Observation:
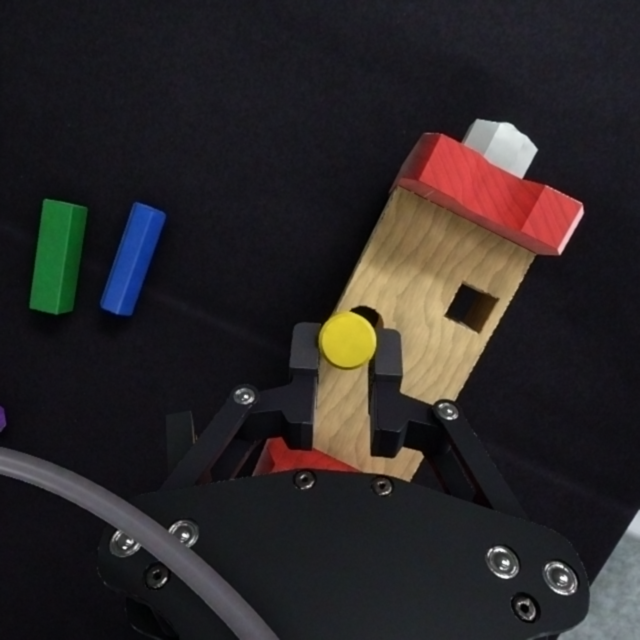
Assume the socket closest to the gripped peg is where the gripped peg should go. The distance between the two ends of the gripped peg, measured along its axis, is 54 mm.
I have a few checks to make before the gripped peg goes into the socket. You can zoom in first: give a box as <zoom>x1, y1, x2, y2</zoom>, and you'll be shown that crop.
<zoom>270, 250, 400, 380</zoom>
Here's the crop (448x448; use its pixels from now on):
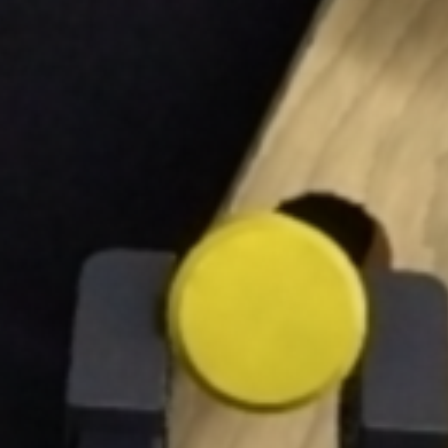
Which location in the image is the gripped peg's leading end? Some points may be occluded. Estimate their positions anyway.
(257, 281)
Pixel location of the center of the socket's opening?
(318, 264)
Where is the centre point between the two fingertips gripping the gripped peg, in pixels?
(260, 341)
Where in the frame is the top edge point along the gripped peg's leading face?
(257, 210)
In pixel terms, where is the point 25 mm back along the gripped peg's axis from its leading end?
(260, 295)
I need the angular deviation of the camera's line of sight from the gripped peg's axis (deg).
3
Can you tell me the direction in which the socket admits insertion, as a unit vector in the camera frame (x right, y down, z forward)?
[0.06, -0.15, 0.99]
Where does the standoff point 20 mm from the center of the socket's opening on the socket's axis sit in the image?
(323, 295)
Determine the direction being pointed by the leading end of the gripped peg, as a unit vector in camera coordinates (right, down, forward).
[0.03, -0.03, 1.00]
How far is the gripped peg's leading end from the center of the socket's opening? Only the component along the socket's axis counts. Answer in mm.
Unclear when looking along the axis: roughly 1 to 21 mm. A side view would help.
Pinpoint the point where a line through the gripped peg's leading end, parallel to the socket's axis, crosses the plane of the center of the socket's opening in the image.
(257, 270)
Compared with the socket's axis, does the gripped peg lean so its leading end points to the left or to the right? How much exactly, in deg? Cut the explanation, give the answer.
1° left
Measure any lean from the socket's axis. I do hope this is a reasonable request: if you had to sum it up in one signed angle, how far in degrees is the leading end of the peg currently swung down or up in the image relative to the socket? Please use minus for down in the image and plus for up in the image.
-7°
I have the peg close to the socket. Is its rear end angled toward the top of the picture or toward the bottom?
Top
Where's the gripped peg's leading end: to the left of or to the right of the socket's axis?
left
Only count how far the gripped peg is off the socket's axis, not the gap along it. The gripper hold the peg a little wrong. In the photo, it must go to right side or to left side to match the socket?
Right side
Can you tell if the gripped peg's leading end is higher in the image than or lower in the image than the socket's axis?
lower
